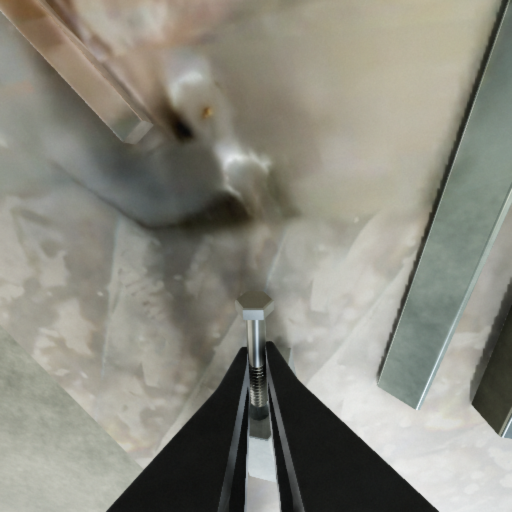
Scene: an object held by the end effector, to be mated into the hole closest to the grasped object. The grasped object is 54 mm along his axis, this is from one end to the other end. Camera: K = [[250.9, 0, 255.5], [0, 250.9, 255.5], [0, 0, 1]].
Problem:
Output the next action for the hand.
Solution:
Swing the object's tail end 9° left and 4° farther from the camera, pivoting on its leading end. Move the object 0.2 cm closer to the camera. Then guide it straight in.
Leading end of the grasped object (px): (259, 400)
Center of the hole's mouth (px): (259, 409)
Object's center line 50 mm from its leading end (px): (254, 308)
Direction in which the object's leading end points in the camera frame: [0.04, 0.93, 0.37]
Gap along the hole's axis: 0.3 cm
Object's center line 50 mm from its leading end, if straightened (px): (233, 308)
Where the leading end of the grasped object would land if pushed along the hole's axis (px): (260, 405)
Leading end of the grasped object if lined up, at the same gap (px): (258, 404)
